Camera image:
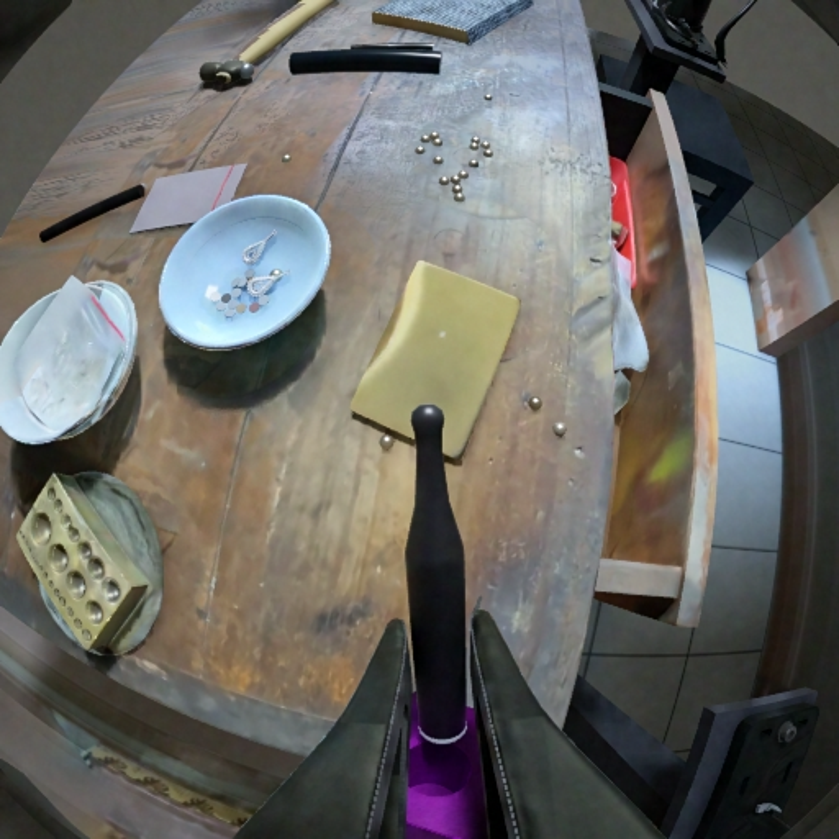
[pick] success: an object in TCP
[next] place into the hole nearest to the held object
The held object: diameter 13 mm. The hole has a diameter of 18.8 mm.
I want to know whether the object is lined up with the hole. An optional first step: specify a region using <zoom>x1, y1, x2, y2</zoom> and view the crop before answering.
<zoom>320, 589, 570, 839</zoom>
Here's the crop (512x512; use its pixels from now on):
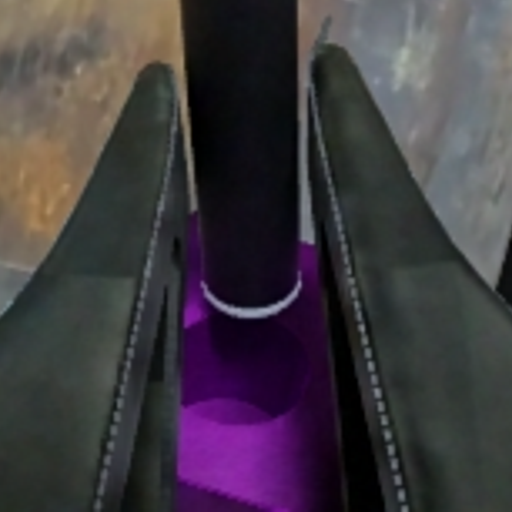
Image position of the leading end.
[252, 291]
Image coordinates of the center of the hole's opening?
[238, 367]
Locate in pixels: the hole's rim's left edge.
[165, 356]
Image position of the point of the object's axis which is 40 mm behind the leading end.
[241, 63]
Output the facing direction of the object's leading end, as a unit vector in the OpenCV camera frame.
[0.06, 0.99, 0.14]
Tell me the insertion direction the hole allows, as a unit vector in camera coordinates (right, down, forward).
[-0.05, 0.97, 0.24]
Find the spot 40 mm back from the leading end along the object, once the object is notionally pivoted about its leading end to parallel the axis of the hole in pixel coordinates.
[283, 84]
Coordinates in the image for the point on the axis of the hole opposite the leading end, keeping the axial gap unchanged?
[241, 350]
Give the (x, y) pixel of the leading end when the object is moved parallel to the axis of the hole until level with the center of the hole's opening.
[249, 309]
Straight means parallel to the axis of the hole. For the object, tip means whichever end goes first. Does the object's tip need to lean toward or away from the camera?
It needs to lean away from the camera.
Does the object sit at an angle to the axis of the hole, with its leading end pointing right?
yes
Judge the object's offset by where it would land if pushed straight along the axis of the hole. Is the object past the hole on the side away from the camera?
Yes
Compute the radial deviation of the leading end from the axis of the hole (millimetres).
10 mm
